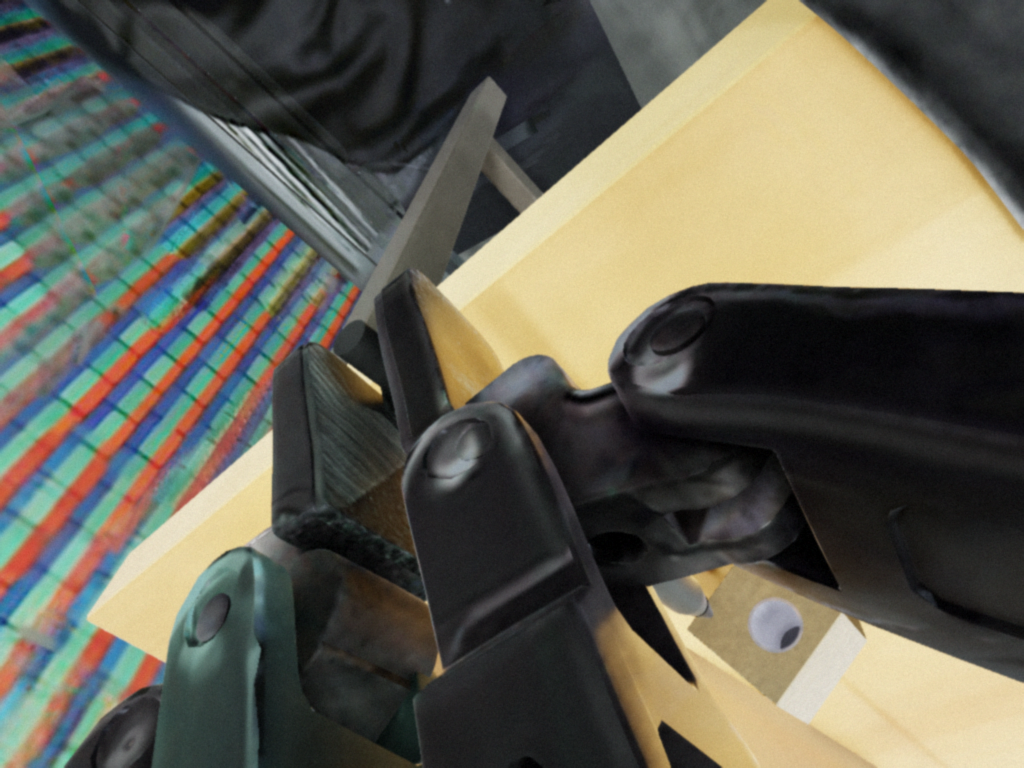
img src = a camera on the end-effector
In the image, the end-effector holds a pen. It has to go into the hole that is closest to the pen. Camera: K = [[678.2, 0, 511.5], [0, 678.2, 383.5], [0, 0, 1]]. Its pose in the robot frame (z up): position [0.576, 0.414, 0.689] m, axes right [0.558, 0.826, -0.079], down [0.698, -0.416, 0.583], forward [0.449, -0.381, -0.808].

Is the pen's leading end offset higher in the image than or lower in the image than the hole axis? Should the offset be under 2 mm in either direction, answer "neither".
neither
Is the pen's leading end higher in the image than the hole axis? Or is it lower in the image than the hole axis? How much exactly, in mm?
0.5 mm lower
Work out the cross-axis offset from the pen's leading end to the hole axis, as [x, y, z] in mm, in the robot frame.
[0.2, 11.9, 0.7]
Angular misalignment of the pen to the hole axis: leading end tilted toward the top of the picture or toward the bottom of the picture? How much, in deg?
1 degree down
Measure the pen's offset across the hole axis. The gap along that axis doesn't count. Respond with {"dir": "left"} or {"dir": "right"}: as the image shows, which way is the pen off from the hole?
{"dir": "left"}
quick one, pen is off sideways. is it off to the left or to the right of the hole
to the left
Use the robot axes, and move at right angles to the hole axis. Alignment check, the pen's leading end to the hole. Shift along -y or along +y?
+y
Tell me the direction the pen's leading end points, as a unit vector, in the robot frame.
[0.96, 0.00, -0.28]
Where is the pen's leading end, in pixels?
[709, 614]
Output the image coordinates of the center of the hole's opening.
[774, 624]
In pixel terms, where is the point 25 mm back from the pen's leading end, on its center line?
[673, 586]
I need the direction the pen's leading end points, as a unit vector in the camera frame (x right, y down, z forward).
[0.56, 0.50, 0.66]
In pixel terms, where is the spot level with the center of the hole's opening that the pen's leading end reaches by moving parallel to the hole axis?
[735, 633]
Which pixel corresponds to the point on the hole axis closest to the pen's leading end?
[751, 604]
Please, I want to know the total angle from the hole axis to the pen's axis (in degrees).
1
